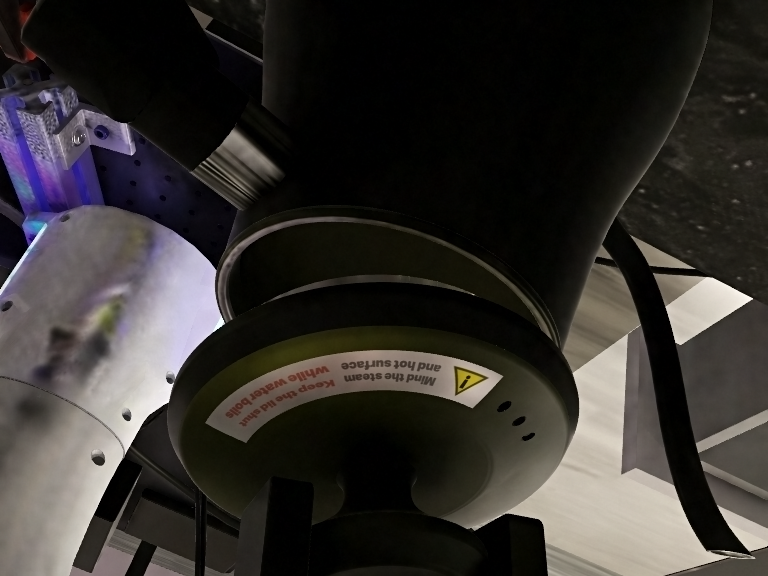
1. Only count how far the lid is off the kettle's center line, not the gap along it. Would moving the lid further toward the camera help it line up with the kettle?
No
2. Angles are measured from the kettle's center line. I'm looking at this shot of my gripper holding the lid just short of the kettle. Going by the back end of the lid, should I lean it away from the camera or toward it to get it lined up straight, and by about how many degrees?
Away from the camera, 9°
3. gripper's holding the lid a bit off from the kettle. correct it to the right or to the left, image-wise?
to the left
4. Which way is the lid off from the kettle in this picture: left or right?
right
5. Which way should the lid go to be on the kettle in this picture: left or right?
left
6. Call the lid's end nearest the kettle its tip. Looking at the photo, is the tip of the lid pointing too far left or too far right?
It's pointing too far left.
